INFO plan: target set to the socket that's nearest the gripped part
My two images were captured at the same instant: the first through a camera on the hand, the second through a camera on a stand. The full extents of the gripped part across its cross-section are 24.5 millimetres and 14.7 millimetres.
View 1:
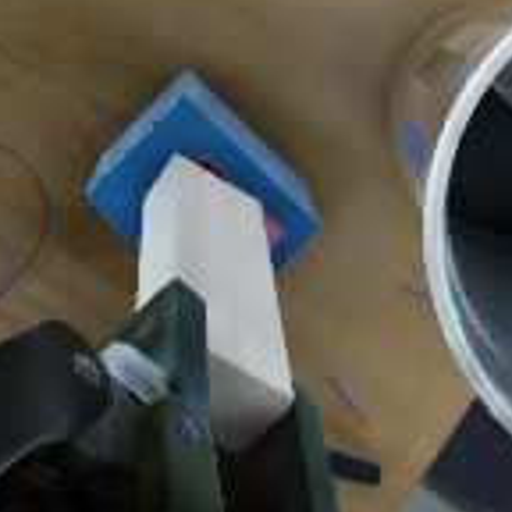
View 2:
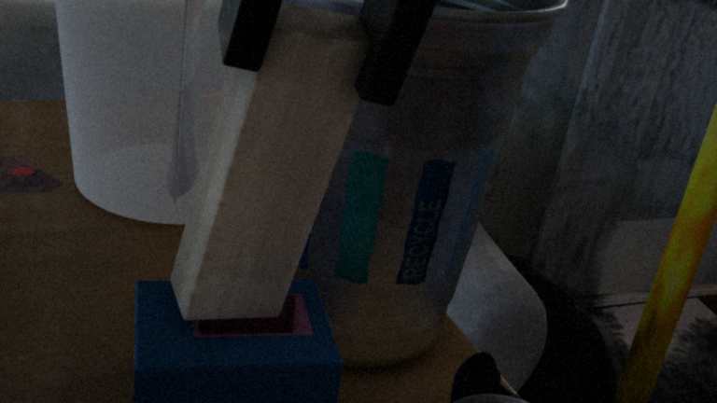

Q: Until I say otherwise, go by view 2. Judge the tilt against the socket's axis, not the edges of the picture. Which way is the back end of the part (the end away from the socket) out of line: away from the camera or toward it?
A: Toward it
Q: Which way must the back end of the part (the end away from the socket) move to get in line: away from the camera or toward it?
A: Away from the camera
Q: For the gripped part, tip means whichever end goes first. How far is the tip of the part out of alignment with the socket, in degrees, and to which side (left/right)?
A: 10 degrees, left
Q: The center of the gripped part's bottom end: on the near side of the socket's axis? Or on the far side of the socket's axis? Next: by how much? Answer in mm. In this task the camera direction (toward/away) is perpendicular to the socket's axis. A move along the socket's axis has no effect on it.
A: near side, 0.2 mm
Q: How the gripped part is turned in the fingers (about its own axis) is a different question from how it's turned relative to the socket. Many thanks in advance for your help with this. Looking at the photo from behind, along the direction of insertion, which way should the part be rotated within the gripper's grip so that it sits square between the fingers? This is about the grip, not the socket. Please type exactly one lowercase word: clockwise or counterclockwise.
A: clockwise
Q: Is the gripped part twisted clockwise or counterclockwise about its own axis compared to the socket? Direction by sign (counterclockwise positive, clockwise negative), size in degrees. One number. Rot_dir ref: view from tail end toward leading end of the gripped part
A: 12
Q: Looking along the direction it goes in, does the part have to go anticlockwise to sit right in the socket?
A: No
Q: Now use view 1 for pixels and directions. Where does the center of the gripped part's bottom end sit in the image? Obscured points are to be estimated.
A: (202, 200)
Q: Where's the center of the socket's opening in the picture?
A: (219, 217)
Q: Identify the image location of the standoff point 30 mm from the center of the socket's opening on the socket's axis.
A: (221, 255)
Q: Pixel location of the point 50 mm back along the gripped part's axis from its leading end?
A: (208, 316)
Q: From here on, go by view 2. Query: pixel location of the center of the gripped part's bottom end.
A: (224, 299)
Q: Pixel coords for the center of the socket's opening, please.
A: (250, 314)
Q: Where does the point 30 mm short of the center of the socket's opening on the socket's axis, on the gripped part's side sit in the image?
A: (261, 208)
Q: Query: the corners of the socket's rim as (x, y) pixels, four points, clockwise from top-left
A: (195, 296), (296, 295), (307, 332), (199, 334)
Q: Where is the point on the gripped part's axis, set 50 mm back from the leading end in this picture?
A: (280, 126)
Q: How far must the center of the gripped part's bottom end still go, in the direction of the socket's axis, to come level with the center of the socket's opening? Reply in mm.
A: 4.0 mm
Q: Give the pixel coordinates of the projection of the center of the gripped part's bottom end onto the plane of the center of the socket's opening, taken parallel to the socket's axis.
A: (223, 312)
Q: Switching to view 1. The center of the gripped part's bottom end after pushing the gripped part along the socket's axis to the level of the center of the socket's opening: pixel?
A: (202, 196)
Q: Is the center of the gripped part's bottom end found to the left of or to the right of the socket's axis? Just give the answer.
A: left
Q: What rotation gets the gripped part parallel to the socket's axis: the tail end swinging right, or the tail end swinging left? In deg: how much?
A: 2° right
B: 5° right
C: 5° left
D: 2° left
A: D
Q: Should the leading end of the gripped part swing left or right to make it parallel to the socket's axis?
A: right
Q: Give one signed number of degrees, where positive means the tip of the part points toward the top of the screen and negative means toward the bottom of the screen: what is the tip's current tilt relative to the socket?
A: 12
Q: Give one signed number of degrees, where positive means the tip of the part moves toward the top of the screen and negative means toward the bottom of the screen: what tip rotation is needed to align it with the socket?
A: -12
